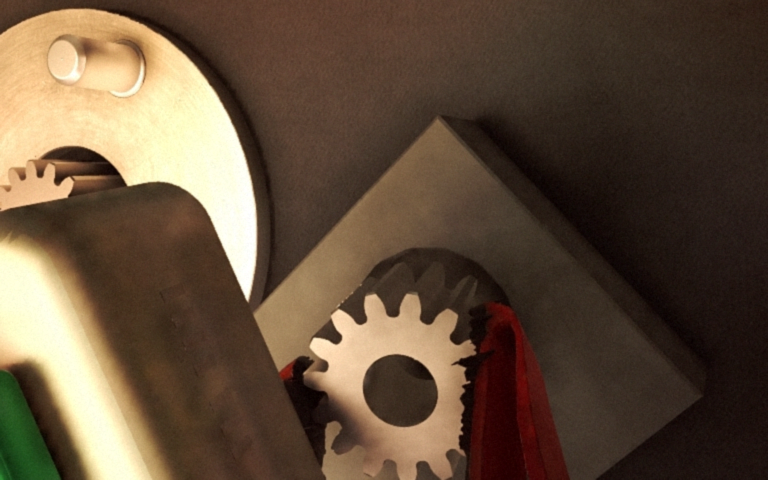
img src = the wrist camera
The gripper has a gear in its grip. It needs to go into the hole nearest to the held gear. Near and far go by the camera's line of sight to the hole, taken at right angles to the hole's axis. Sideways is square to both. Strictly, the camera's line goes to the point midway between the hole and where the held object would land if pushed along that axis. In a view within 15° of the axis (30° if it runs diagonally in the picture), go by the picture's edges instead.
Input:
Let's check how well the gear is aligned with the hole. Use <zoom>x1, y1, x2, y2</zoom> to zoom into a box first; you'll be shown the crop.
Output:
<zoom>340, 160, 660, 480</zoom>
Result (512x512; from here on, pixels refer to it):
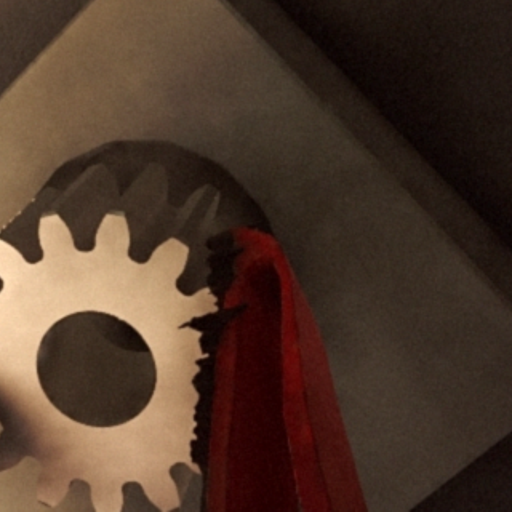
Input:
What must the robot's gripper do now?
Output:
Swing the gear's tail end 10° up in the image and 2° away from the camera, pivoting on its leading end. Shift the gear 2.0 mm up in the image and 1.0 mm away from the camera. Then slide it straight in.
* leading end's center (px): (137, 302)
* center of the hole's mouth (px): (143, 282)
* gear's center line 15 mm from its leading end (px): (114, 339)
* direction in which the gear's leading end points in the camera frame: [0.26, -0.21, 0.94]
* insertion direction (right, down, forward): [0.39, -0.08, 0.92]
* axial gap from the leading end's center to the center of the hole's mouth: 8.2 mm
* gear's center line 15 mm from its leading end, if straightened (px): (99, 324)
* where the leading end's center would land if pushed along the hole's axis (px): (155, 291)
